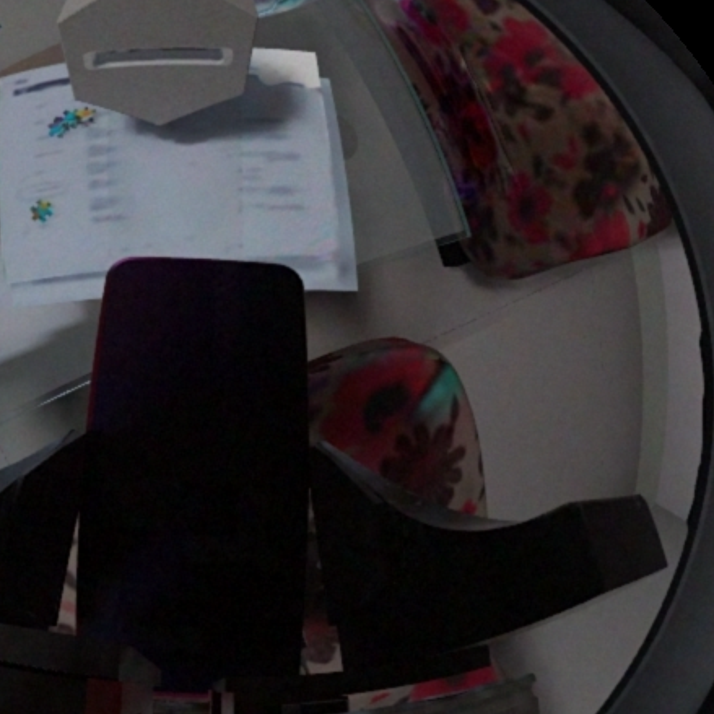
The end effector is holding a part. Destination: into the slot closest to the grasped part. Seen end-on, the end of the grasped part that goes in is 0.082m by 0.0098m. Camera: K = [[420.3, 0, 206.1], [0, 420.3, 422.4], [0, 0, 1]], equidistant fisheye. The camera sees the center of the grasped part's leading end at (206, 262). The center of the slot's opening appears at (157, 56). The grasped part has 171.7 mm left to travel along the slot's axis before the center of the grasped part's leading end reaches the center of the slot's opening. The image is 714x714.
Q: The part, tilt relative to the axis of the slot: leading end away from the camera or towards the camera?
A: Away
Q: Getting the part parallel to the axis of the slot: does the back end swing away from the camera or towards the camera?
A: Away
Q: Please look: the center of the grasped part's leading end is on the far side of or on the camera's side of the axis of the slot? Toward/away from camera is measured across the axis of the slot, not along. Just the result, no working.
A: Camera's side
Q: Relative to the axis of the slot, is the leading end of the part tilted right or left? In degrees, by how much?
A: 5 deg right
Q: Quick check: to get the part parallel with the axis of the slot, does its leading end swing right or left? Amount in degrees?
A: 5 deg left
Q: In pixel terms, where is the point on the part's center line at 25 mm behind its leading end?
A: (203, 313)
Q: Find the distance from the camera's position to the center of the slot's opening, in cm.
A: 30.9 cm
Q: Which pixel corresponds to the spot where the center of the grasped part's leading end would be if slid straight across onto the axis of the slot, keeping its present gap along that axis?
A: (151, 274)
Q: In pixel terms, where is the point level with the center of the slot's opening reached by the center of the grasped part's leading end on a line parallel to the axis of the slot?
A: (194, 43)
